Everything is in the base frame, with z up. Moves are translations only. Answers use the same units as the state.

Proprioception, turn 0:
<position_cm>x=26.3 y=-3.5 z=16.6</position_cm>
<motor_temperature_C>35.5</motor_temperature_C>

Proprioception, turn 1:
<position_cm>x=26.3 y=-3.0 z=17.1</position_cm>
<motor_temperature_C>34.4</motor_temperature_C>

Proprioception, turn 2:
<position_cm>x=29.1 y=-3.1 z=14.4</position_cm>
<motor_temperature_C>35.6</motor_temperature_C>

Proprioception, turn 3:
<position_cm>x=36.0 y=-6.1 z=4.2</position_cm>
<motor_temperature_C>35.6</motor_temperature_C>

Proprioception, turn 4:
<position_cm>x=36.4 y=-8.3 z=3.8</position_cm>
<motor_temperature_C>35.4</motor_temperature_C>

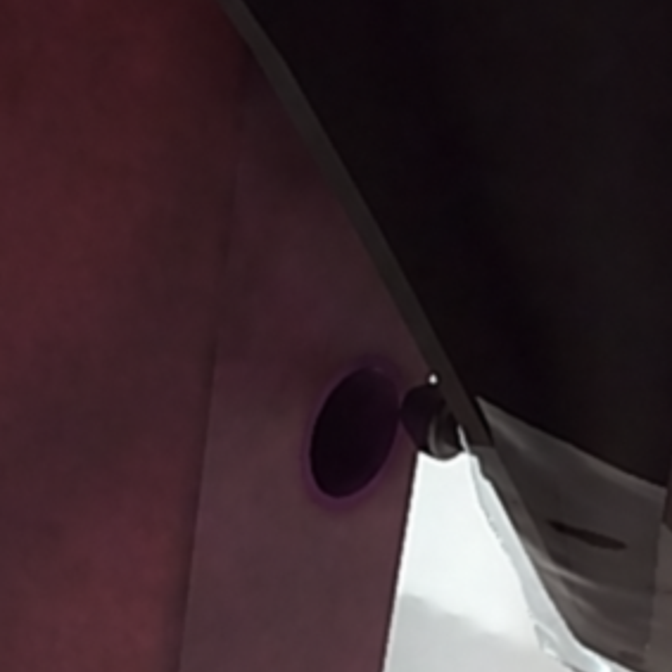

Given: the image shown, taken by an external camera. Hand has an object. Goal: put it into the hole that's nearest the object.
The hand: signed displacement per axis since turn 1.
x=10.1 y=-5.3 z=-13.3
